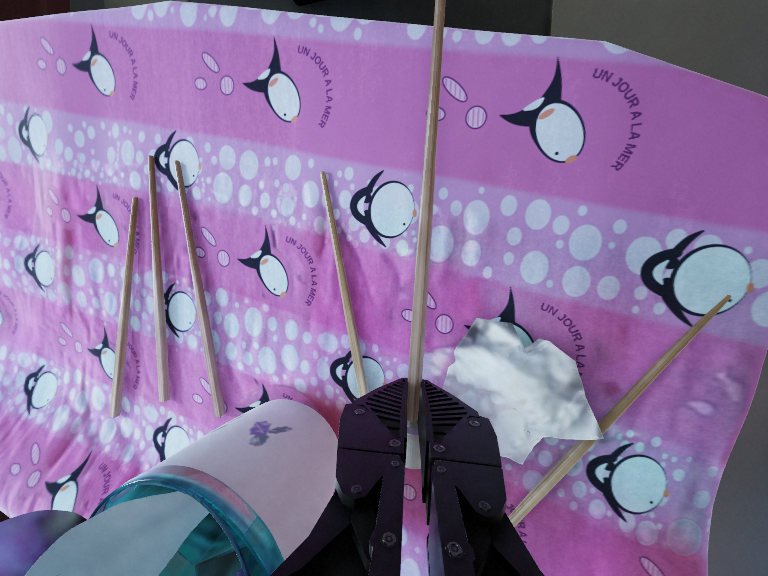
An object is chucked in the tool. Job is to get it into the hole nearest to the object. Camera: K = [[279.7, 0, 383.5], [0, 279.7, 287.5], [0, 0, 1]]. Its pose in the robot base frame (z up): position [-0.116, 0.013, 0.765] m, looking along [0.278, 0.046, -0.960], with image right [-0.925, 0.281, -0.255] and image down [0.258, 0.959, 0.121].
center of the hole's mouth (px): [414, 424]
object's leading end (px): [412, 421]
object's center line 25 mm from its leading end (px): [414, 383]
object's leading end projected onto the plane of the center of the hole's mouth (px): [411, 425]
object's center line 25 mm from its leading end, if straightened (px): [414, 382]

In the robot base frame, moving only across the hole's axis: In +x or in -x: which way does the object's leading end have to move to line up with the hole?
-x

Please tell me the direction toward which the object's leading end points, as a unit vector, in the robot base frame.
[0.34, 0.94, -0.01]

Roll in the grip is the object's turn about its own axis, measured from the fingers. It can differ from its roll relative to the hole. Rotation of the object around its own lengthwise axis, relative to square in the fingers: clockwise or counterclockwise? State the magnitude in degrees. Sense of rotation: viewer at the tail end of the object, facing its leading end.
Hard to tell from this view: probably between 37° clockwise and 2° clockwise. A closer look or another angle would help.

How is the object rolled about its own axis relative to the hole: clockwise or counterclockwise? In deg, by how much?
Can't tell exactly from this view: probably between 37° clockwise and 2° clockwise. A closer look or another angle would help.

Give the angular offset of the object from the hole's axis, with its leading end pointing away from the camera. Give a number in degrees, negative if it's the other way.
1

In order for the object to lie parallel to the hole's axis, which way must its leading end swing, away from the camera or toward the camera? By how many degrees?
toward, 1°

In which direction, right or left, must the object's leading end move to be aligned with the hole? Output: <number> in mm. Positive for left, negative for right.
-1.5

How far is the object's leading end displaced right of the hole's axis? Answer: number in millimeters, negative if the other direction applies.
-1.5

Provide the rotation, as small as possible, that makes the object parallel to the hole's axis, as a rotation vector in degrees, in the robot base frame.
[1, 0, 1]

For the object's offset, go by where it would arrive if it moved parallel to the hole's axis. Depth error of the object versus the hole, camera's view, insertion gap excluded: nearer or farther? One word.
nearer

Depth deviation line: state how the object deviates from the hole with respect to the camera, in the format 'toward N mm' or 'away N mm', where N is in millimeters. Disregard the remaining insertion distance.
toward 1.7 mm

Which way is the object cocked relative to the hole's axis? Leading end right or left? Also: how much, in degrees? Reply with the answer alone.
left, 1°

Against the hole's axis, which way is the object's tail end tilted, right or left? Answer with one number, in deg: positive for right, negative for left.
1

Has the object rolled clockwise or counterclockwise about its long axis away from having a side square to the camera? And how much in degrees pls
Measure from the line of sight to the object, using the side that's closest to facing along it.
Can't tell exactly from this view: somewhere between 50° clockwise and 15° clockwise. A closer look or another angle would help.
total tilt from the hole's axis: 1°
